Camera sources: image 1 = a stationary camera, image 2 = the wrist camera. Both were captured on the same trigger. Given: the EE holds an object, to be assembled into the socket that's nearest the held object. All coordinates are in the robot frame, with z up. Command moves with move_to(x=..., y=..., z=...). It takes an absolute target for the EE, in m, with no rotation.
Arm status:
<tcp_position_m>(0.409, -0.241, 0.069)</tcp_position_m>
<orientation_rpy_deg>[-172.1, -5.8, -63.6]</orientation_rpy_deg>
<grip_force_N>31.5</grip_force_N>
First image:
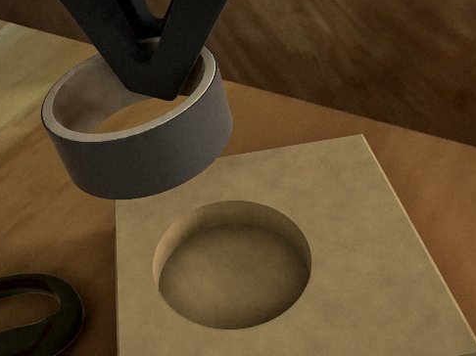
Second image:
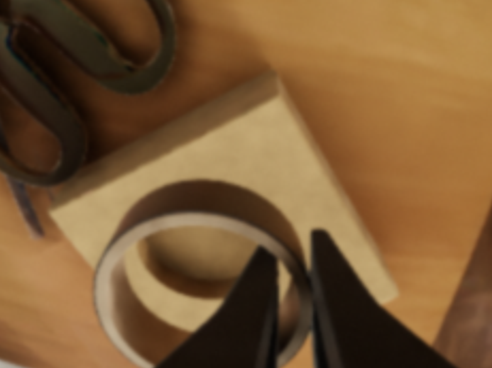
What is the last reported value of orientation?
[-172.1, -5.8, -63.6]
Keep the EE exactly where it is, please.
move_to(x=0.409, y=-0.241, z=0.069)
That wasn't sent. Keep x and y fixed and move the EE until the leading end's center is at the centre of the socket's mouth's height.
move_to(x=0.409, y=-0.241, z=0.031)
